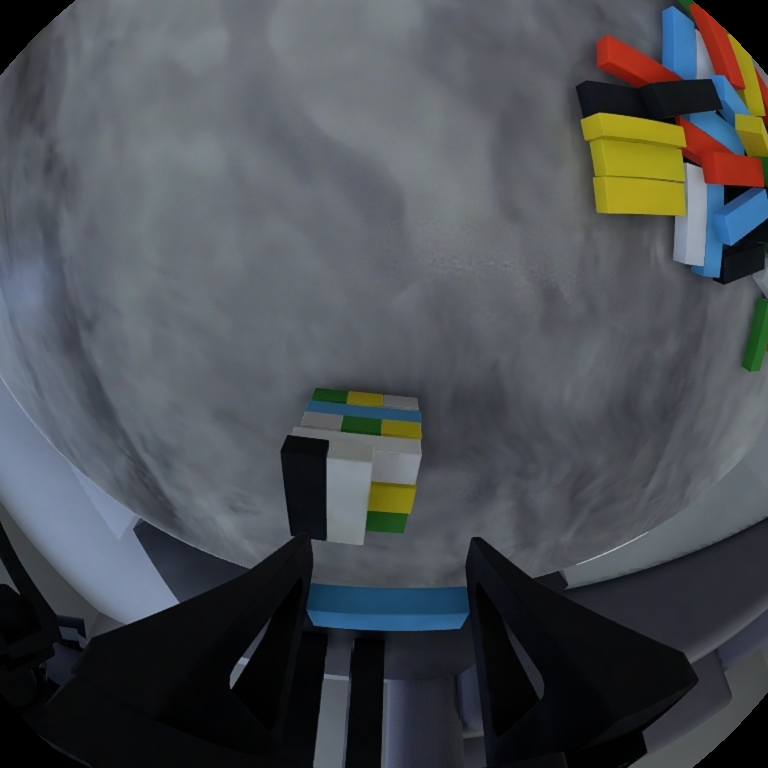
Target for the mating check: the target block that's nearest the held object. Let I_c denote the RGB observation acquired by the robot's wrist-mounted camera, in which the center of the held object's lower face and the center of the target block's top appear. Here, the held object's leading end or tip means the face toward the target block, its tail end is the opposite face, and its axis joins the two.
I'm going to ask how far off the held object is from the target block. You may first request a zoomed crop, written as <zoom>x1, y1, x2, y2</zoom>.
<zoom>270, 420, 520, 670</zoom>
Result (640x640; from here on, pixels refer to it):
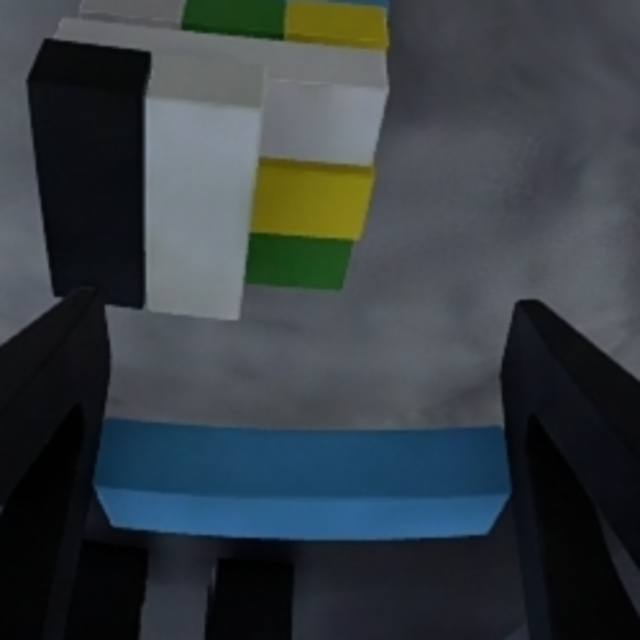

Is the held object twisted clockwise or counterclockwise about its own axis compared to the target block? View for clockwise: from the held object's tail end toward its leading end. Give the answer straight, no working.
Counterclockwise

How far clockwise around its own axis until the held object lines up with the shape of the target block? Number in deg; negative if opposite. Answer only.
4.3

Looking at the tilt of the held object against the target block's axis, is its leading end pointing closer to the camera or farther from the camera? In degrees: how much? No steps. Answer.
1.2 degrees closer

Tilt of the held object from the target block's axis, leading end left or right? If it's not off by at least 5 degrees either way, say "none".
none

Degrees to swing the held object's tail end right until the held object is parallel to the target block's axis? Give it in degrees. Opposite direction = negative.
0.0

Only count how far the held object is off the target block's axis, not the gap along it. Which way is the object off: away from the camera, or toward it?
away

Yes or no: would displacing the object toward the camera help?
Yes
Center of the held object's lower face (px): (302, 453)
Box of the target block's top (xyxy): [246, 167, 376, 242]
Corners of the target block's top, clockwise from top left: (252, 167), (376, 176), (361, 242), (246, 234)
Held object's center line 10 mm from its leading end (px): (301, 519)
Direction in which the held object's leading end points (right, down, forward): [0.02, -0.49, 0.87]
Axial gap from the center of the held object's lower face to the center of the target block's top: 44.6 mm
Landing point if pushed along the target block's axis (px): (306, 214)
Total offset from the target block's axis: 2.0 mm
